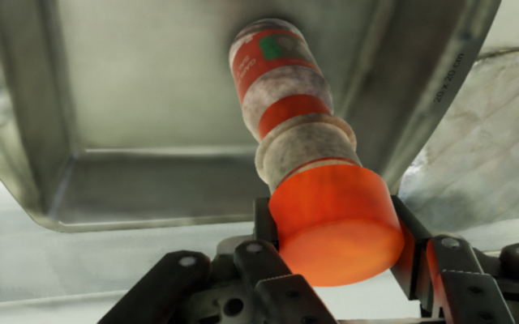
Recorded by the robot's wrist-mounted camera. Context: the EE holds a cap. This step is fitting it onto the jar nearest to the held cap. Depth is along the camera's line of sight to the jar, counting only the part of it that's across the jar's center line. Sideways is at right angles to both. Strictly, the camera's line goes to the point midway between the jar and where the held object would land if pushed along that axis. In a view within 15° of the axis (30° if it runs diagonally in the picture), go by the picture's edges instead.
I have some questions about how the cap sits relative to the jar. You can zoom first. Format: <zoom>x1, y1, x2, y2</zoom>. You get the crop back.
<zoom>240, 80, 440, 280</zoom>
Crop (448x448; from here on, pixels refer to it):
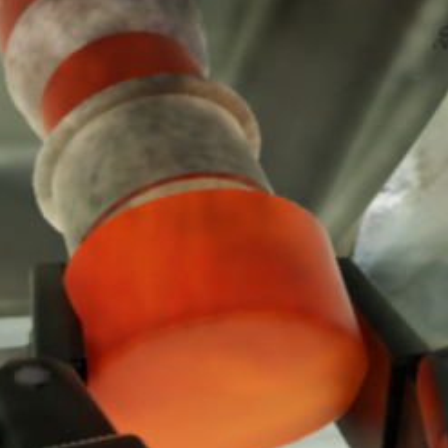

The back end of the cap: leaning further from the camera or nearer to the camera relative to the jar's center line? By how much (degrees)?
2° further

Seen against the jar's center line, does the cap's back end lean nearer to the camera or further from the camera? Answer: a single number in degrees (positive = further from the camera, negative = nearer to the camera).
+2

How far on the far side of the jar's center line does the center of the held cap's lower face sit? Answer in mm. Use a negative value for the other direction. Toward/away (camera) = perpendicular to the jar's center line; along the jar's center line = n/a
-9
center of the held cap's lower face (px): (196,275)
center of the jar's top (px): (180,252)
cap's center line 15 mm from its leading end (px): (212,354)
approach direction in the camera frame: [-0.19, -0.67, 0.72]
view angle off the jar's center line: 51°
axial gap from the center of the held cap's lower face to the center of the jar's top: 13 mm
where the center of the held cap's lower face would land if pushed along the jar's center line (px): (173,219)
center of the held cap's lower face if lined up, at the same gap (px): (202,307)
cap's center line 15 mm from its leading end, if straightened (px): (225,348)
